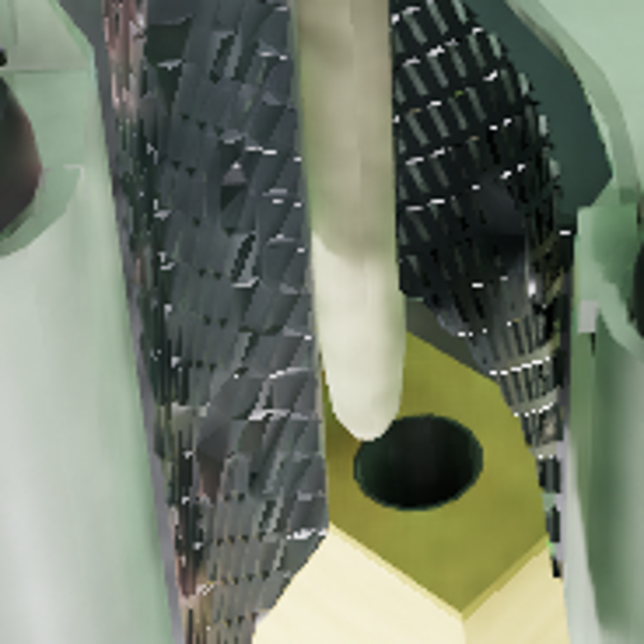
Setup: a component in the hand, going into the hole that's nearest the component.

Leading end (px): [368, 429]
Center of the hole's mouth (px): [417, 461]
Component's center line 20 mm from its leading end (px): [352, 186]
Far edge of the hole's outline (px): [410, 418]
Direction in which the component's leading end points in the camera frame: [0.06, 0.86, 0.51]
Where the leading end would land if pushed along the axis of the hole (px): [371, 449]
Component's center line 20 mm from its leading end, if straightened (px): [327, 197]
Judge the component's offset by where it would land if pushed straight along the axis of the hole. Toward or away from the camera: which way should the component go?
Toward the camera
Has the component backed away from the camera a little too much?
Yes
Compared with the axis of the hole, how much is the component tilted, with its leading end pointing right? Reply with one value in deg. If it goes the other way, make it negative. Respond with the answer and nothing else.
-5
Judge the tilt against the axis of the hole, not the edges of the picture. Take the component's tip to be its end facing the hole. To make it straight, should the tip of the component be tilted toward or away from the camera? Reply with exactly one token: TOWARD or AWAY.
AWAY
